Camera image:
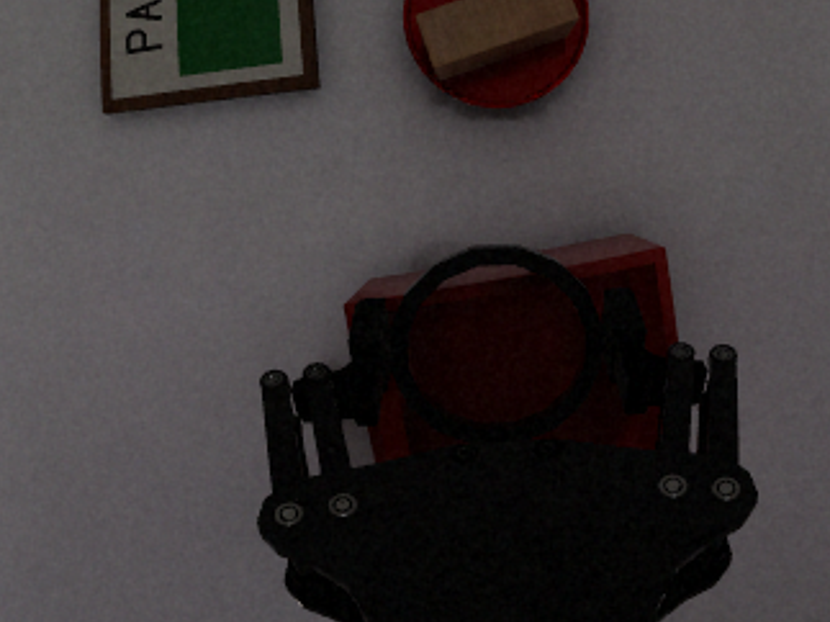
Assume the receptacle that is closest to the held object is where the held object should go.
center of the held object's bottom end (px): (496, 345)
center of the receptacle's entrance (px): (530, 431)
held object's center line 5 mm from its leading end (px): (496, 351)
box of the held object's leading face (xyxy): [391, 243, 599, 437]
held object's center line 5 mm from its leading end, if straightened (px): (496, 349)
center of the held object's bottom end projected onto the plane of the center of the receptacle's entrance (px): (495, 340)
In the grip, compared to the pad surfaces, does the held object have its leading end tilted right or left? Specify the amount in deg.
Unclear from this view: somewhere between 26° left and 4° right. I'd look again from closer, or from another side.
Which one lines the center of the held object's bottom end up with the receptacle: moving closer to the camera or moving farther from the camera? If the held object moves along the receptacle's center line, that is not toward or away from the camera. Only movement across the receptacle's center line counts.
farther
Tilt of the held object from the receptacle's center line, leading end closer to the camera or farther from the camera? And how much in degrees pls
4° closer
